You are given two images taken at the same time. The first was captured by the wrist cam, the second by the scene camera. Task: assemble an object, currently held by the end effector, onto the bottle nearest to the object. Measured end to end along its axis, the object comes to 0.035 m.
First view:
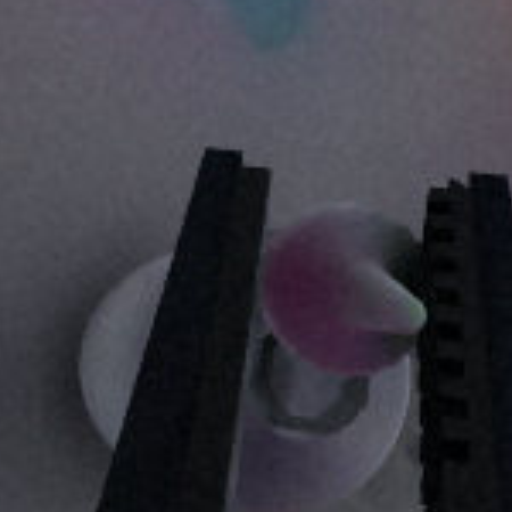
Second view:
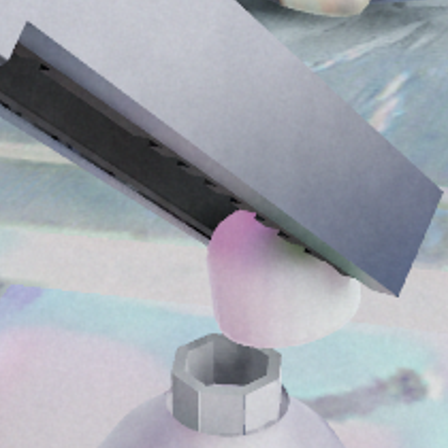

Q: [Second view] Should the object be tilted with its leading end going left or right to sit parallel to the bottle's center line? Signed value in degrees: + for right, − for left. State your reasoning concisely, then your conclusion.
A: Leading end at [287, 312]
10 mm back along its center line: [277, 238]
If it were straight, that would be at [290, 235]
The difference has a component of 13.4 px left
At about 9.14 px/mm, that's 13.4 / 9.14 = 1.5 mm
Its rear end leans asin(1.5 / 10) = 9° that way, so its leading end points right
Answer: -9
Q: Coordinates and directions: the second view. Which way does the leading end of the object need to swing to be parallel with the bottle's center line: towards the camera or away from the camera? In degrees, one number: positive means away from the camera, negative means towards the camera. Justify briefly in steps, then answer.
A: If it were straight, the object would be seen about 58° from end-on
It's seen about 55° from end-on
Its rear end leans 58 - 55 = 3° towards the camera, so its leading end points away from the camera
Answer: -3
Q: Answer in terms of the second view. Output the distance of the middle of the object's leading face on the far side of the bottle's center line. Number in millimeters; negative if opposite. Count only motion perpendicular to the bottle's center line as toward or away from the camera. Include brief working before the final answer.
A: The second view: leading end at [287, 312], bottle at [226, 363]
The first view: leading end at [334, 283], bottle at [314, 372]
Let g be the gap along the axis, d the offset away from the second view's camera, and s the offset to the right in the second view
s ≈ 6.8 mm
In the second view it looks 5.8 mm out along the axis: 0.83 g + 0.56 d - 0.02 s = 5.8
In the first view it looks -8.9 mm across the axis (down is positive): -0.79 d - 0.62 s = -8.9
Solving: g = 3.2 mm, d = 5.9 mm
Answer: 5.9
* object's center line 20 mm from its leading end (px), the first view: [368, 298]
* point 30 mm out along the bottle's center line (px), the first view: [393, 371]
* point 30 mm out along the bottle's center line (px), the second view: [228, 113]
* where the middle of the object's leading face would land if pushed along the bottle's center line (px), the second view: [287, 335]
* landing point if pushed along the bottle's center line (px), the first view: [328, 285]
